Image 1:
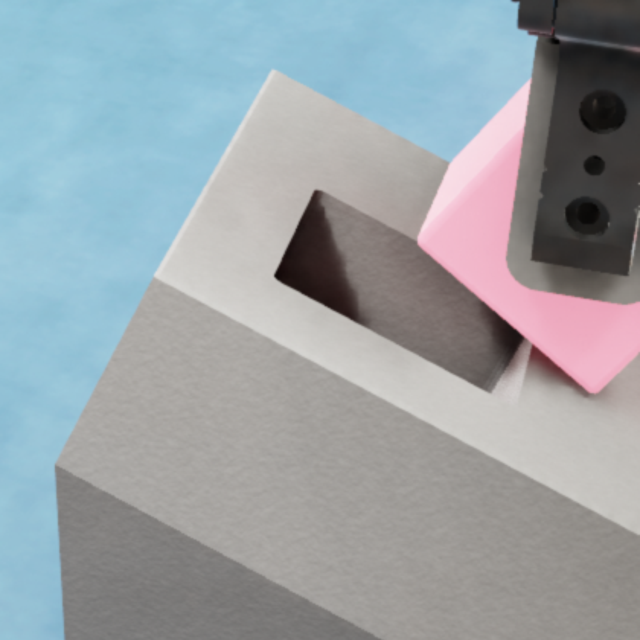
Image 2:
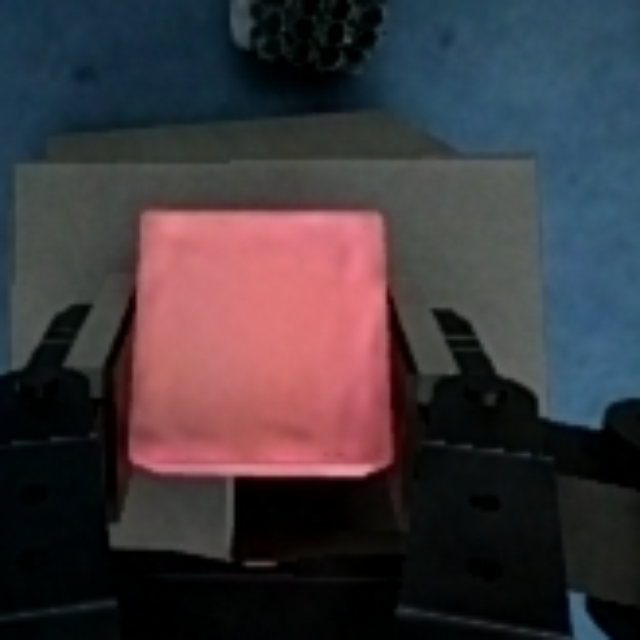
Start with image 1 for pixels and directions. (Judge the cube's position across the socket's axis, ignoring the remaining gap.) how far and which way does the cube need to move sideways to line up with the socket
12.8 mm left

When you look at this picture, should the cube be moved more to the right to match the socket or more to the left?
left

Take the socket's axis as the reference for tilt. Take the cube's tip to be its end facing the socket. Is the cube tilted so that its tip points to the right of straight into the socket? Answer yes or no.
no

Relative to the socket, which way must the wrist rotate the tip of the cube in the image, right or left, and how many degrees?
Right, 13 degrees

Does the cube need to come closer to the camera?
Yes.
